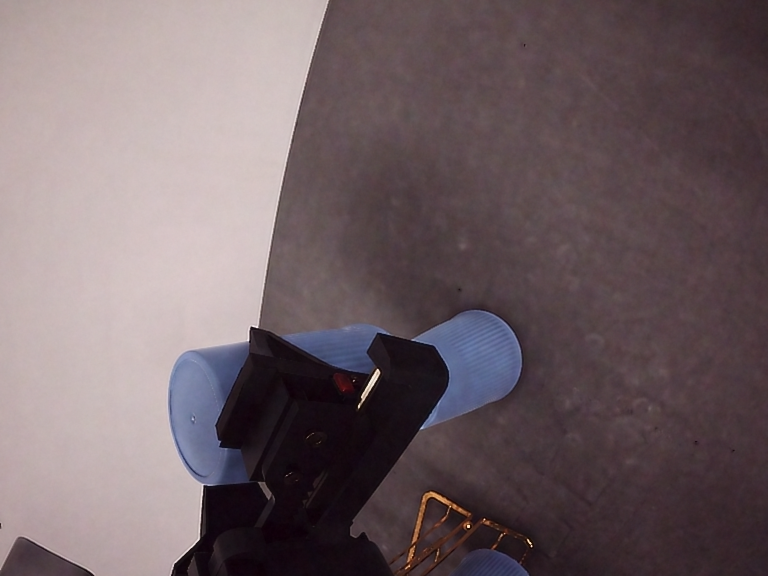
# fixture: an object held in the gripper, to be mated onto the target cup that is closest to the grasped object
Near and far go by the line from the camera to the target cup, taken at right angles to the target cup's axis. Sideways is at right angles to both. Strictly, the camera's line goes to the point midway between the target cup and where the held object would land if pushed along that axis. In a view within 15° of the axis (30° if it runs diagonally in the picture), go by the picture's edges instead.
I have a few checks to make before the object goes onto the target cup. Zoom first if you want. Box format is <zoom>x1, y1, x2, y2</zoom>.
<zoom>140, 120, 540, 520</zoom>
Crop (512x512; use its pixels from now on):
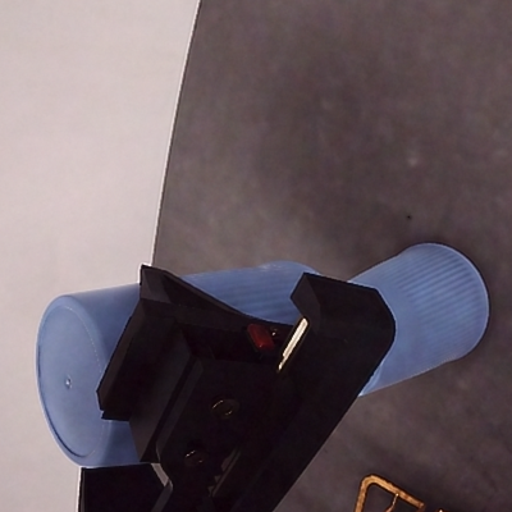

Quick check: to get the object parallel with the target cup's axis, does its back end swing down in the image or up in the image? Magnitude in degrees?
7 degrees down

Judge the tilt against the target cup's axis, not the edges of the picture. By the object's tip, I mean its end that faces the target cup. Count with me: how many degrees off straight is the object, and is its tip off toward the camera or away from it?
7 degrees, away from the camera.

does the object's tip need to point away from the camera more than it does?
no

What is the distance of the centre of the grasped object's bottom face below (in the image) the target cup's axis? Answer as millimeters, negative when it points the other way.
-8
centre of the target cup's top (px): (336, 347)
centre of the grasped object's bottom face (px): (283, 351)
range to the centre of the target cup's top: 26.6 cm
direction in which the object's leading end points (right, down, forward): [0.60, 0.09, 0.79]
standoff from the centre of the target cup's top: 38 mm
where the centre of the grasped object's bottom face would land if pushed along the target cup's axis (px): (335, 331)
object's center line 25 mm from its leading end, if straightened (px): (243, 366)
